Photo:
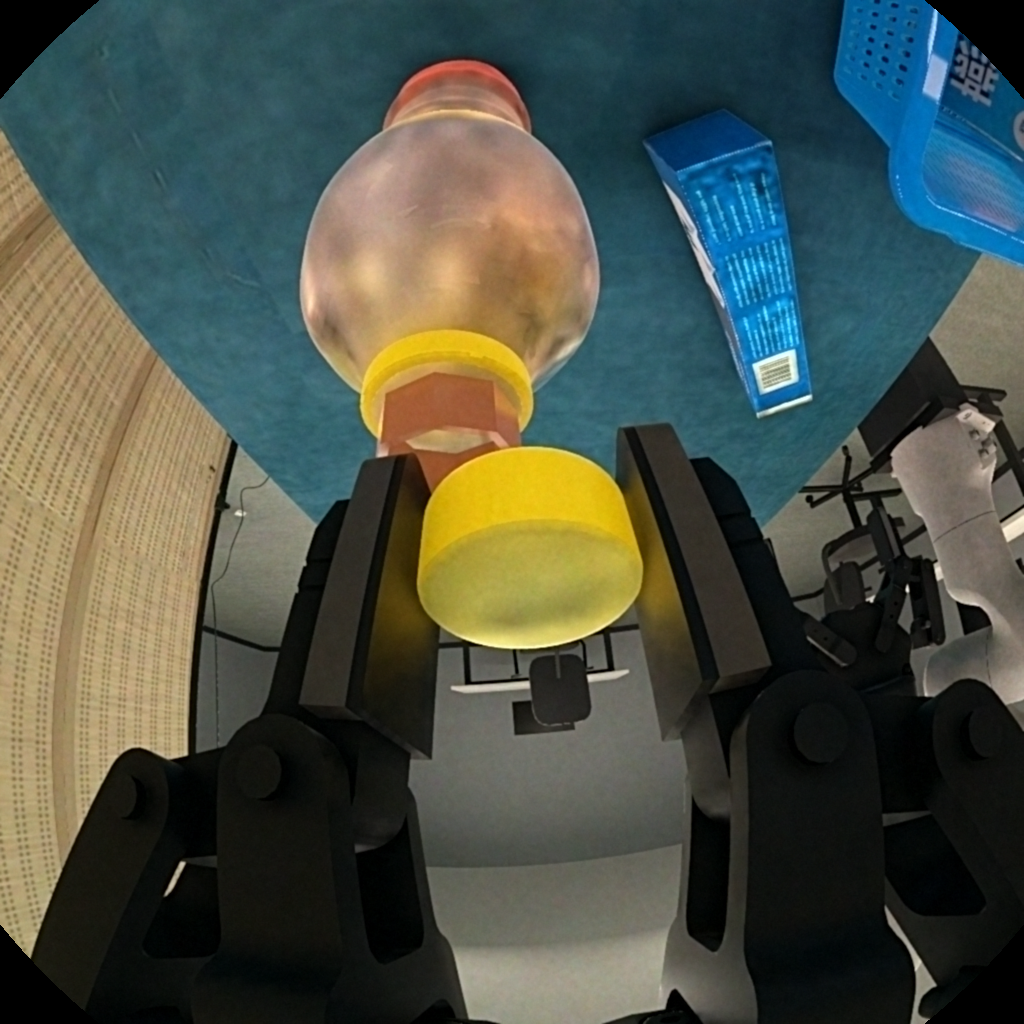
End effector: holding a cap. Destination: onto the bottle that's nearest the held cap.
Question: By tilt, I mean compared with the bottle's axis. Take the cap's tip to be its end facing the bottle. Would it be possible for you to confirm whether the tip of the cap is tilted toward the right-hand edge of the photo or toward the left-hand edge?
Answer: It is tilted toward the right-hand edge.

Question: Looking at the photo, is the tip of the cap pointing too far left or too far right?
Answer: It's pointing too far right.

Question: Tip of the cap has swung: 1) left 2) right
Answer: 2

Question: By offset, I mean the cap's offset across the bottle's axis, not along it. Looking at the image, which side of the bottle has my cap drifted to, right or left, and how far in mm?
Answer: Right, 11.5 mm

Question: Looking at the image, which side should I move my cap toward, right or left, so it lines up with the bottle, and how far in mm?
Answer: Left, 11.5 mm

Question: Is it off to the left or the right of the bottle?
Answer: right

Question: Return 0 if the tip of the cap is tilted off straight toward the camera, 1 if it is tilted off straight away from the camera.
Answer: 1

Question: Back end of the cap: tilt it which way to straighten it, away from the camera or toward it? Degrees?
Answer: Away from the camera, 18°

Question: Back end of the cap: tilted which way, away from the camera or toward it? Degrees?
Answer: Toward the camera, 18°

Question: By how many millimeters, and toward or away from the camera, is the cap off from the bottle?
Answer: 1.3 mm toward the camera.

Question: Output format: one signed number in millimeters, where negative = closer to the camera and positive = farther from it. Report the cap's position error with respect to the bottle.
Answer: -1.3

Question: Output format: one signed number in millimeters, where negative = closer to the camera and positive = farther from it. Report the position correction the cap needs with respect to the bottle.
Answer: 1.3
